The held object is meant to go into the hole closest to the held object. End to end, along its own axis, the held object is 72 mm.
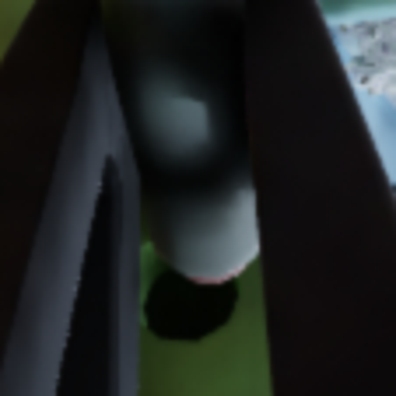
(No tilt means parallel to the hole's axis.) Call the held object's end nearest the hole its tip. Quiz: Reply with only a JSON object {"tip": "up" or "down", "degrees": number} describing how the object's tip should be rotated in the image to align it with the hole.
{"tip": "up", "degrees": 14}
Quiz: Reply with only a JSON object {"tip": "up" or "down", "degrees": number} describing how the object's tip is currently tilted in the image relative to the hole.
{"tip": "down", "degrees": 14}
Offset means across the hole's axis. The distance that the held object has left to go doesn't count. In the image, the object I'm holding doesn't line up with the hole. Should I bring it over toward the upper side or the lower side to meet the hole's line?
lower
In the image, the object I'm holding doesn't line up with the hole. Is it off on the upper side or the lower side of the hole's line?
upper
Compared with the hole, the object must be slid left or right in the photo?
Left
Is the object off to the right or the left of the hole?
It's off to the right.
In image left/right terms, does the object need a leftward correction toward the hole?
Yes
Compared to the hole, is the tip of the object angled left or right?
Right.
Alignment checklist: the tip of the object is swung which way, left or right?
right
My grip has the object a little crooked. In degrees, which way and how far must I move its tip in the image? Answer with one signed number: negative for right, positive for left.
2°
